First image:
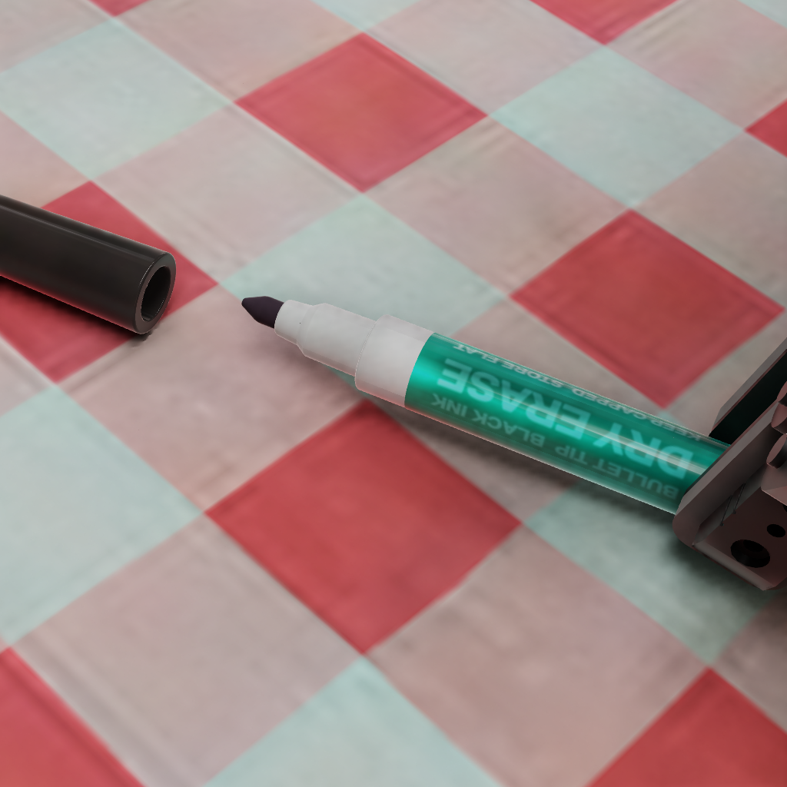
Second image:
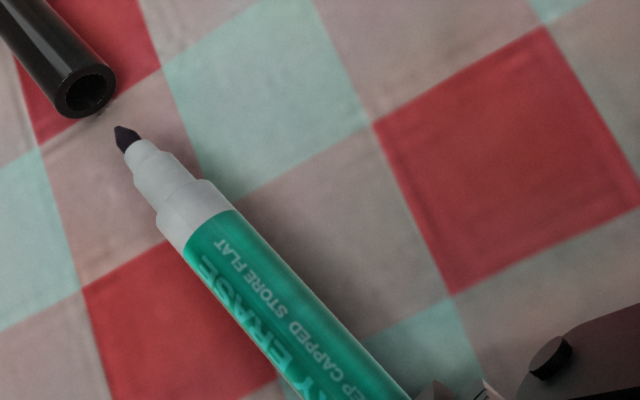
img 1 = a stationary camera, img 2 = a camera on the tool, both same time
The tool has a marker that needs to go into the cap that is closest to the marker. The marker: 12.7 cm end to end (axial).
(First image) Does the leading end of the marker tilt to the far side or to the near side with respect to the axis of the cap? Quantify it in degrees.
near side, 0.8°
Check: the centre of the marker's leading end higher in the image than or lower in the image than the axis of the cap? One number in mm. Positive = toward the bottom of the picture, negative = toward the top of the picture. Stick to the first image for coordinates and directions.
-4.5
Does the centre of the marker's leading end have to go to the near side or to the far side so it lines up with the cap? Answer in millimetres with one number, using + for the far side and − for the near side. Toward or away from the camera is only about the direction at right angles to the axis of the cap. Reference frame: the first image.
2.9
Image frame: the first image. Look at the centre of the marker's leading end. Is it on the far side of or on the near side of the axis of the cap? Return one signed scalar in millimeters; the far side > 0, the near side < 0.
-2.9
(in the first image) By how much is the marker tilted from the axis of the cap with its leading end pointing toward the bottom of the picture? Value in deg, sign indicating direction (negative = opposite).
-0.3
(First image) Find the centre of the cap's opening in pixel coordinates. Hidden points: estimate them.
(155, 293)
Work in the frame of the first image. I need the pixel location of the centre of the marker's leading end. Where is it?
(242, 301)
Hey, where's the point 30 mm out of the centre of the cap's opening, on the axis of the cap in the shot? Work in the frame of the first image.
(297, 348)
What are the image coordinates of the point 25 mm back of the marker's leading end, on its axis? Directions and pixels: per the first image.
(364, 348)
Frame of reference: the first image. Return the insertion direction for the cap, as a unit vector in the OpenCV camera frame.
[-0.91, -0.35, 0.22]
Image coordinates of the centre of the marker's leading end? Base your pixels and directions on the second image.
(116, 127)
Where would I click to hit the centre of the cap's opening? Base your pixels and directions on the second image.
(87, 92)
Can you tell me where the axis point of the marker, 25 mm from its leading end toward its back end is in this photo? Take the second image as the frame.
(181, 200)
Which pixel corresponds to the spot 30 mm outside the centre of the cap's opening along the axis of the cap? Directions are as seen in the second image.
(155, 172)
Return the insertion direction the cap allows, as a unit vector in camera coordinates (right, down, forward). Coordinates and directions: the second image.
[-0.64, -0.66, 0.39]
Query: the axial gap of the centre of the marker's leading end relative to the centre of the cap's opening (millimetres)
17.7 mm
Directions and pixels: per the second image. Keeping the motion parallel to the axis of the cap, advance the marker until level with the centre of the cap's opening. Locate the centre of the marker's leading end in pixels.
(76, 81)
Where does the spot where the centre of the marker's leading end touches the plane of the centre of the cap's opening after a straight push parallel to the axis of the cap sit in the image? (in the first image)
(159, 269)
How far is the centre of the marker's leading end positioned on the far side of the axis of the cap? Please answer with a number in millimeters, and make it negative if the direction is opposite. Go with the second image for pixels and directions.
-5.4
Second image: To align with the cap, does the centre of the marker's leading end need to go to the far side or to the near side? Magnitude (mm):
far side, 5.4 mm
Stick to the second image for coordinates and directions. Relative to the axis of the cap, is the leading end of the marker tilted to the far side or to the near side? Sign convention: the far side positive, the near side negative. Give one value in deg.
-0.7
